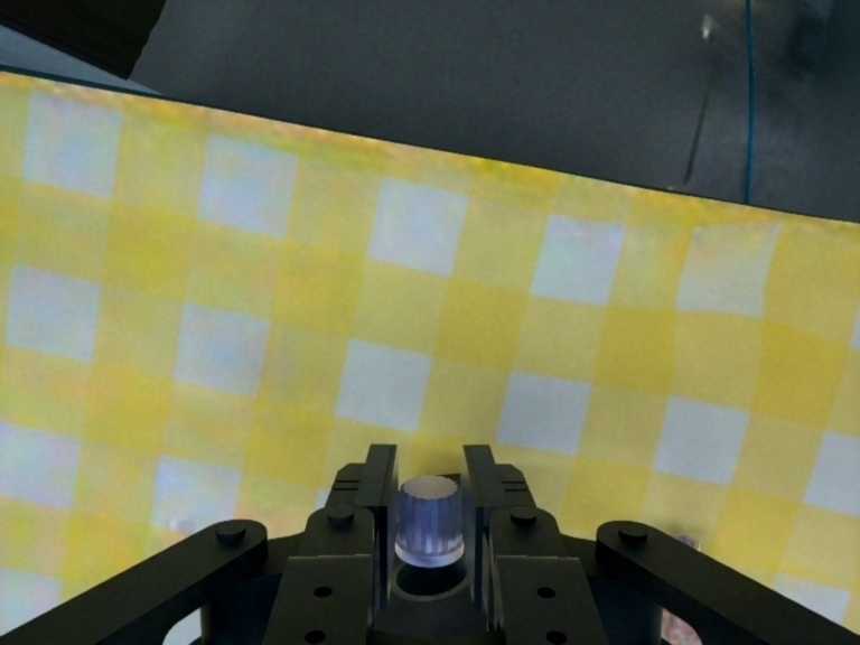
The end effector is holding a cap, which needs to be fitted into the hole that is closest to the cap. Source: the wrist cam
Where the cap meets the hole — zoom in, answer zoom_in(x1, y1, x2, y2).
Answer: zoom_in(340, 445, 540, 645)
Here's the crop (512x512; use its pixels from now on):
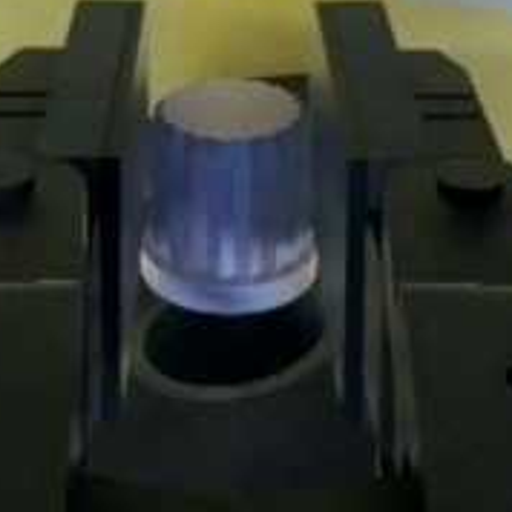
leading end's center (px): (229, 264)
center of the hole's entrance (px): (234, 329)
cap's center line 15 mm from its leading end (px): (230, 120)
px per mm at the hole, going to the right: 10.3
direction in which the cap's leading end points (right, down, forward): [-0.01, 0.98, 0.18]
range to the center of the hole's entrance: 16.8 cm
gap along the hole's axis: 6.7 mm
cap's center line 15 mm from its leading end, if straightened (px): (205, 122)
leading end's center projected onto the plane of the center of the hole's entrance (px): (239, 326)
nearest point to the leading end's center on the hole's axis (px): (224, 267)

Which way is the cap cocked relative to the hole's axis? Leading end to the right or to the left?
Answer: left

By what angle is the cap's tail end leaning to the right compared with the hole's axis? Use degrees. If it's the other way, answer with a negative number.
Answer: +9

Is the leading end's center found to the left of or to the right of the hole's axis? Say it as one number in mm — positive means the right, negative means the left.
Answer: +0.5

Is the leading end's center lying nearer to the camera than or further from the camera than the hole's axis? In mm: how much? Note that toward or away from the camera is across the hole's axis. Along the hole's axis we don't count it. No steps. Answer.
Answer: further, 0.4 mm
